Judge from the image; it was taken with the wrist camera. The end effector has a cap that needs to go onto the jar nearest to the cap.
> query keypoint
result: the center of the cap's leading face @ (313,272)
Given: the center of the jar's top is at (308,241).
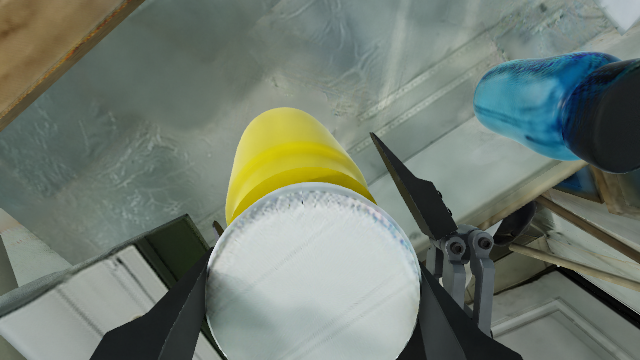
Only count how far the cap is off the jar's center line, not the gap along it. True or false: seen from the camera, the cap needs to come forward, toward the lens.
True
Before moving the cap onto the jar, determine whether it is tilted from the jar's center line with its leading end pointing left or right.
right
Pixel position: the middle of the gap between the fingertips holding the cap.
(315,254)
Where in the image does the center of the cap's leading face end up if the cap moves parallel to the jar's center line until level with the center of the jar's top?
(308,253)
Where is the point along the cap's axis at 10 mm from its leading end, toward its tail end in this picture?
(314,285)
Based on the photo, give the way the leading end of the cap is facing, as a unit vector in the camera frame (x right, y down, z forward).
[-0.04, -0.10, 0.99]
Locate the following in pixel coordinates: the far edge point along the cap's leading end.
(333,355)
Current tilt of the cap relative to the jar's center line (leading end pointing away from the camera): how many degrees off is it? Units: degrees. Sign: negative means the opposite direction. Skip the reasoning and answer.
16
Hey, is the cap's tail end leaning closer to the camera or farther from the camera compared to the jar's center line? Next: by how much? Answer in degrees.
16° closer
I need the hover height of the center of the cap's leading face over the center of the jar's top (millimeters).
11
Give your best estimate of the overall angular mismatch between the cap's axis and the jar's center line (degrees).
16
